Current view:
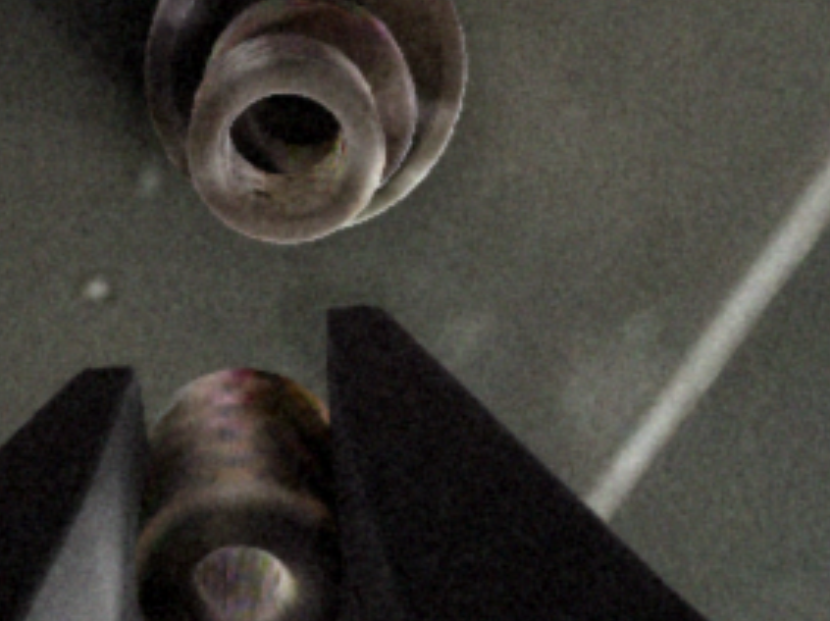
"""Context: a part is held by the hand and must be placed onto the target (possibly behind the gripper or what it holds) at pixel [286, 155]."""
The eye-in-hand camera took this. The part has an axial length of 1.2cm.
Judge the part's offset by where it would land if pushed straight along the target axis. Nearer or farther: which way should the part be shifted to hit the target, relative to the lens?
Nearer

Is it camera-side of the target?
No.

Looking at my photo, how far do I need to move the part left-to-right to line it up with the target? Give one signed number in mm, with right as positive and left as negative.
+4 mm

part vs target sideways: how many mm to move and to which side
4 mm, right

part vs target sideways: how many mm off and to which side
4 mm, left
